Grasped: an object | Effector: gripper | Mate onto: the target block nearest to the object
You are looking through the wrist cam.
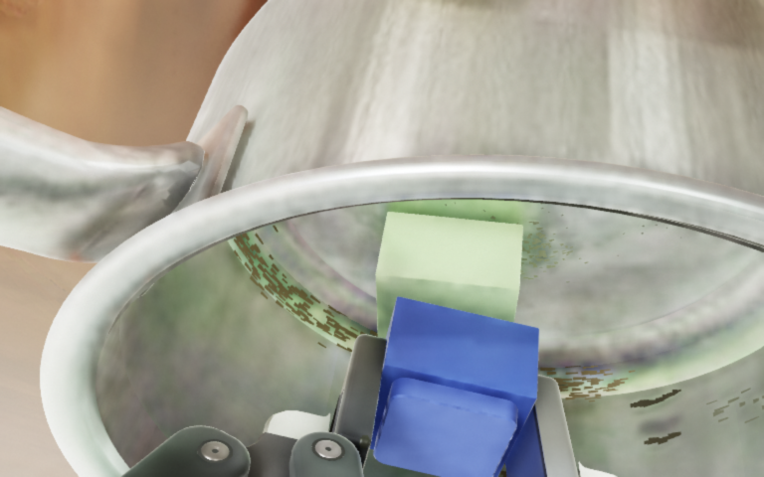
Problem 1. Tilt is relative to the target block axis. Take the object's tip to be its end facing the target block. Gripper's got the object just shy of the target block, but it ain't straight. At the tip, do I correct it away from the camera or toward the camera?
Toward
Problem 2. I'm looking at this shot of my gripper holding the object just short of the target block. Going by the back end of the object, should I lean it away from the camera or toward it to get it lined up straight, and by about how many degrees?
Away from the camera, 4°
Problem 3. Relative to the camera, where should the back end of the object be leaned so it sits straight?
Away from the camera
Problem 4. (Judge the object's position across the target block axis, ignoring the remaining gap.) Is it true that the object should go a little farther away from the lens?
No
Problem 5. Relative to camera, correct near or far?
Near
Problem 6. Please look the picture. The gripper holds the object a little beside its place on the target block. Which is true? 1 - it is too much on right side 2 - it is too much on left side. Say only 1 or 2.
1
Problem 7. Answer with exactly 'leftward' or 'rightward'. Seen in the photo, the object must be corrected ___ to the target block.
leftward
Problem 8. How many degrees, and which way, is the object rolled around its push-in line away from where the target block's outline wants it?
9° clockwise.
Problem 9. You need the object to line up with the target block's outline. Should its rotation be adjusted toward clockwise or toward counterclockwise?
It should be adjusted toward counterclockwise.
